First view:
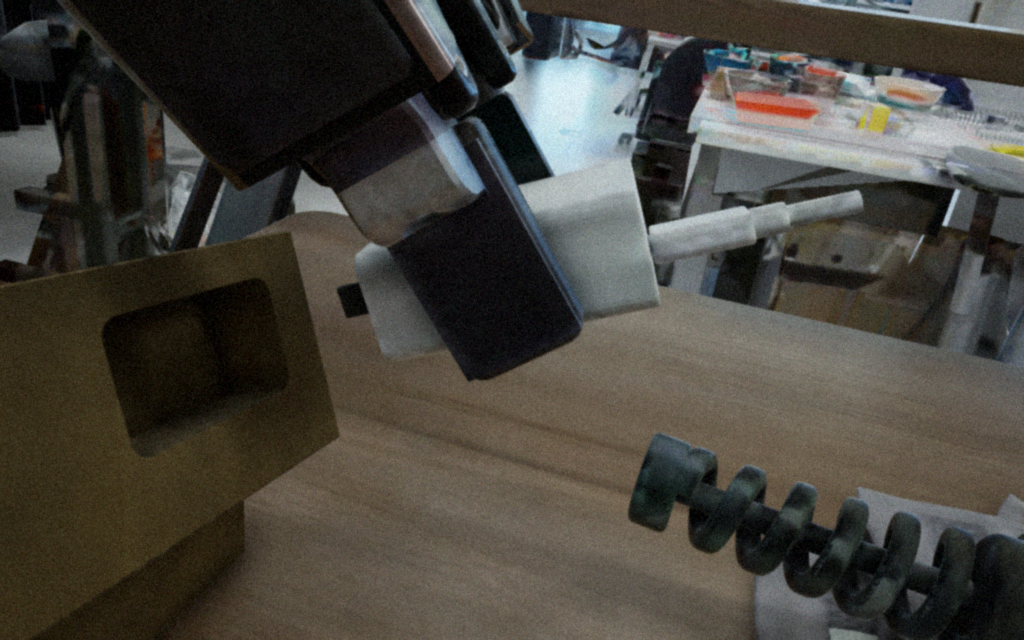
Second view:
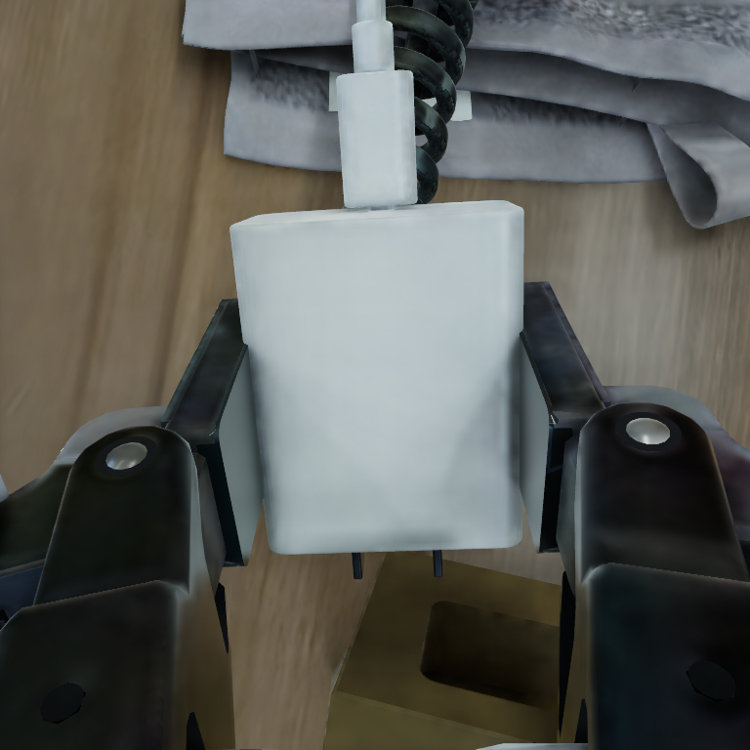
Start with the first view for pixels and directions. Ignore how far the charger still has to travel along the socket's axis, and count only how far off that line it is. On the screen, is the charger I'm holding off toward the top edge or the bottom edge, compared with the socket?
top

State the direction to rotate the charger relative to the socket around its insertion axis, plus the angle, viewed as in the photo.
clockwise, 9.0°

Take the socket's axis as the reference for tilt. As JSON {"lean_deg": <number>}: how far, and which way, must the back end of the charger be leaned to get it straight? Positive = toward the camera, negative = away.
{"lean_deg": 10.4}

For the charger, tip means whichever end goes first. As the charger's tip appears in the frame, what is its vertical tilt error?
Tip tilted down

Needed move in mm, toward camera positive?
24.9 mm

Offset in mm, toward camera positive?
-24.9 mm

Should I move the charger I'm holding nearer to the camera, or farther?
I should move it nearer.
